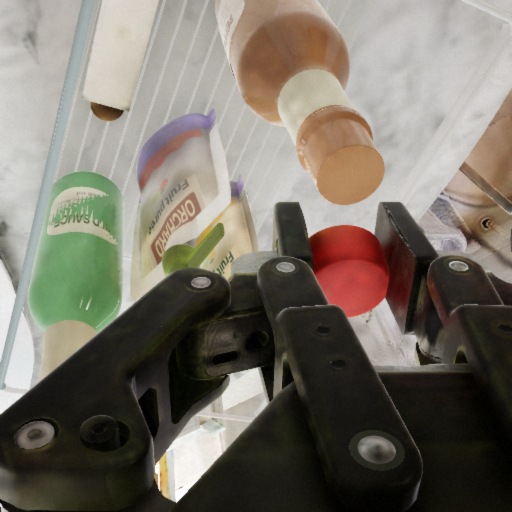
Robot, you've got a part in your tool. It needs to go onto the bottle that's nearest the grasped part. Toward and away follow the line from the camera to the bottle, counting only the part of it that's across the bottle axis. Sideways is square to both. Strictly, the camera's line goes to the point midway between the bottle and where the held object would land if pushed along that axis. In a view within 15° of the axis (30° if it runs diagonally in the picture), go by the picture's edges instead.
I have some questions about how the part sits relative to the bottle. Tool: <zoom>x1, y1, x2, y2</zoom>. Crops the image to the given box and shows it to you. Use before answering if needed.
<zoom>240, 90, 460, 310</zoom>
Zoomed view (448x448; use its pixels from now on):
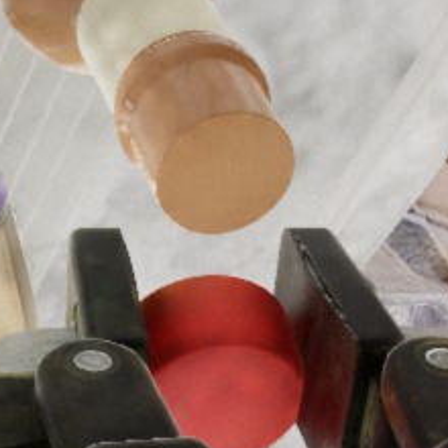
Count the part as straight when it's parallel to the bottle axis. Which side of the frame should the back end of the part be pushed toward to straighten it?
Right
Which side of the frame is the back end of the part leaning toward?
Left
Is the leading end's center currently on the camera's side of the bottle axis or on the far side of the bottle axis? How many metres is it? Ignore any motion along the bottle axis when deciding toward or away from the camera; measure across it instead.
far side, 0.002 m
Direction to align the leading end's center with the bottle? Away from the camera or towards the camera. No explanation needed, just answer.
towards
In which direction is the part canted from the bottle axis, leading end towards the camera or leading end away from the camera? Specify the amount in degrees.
0 degrees
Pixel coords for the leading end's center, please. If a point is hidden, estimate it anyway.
(201, 342)
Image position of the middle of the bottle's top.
(225, 175)
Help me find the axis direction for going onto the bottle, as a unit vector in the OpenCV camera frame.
[-0.15, -0.64, 0.76]
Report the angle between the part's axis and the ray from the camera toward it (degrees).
45 degrees
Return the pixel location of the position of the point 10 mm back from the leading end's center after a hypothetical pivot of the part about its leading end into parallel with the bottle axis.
(220, 390)
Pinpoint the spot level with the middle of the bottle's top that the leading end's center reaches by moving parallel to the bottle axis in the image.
(152, 219)
